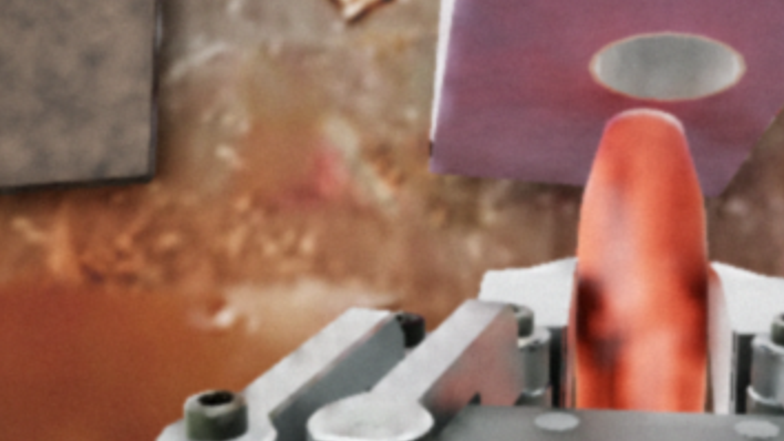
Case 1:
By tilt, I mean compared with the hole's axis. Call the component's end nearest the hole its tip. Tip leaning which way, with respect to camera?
Away from the camera.
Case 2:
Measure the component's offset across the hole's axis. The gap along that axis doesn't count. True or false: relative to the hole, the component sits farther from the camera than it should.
True
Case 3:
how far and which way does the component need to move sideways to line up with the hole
4 mm right
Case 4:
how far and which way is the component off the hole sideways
4 mm left
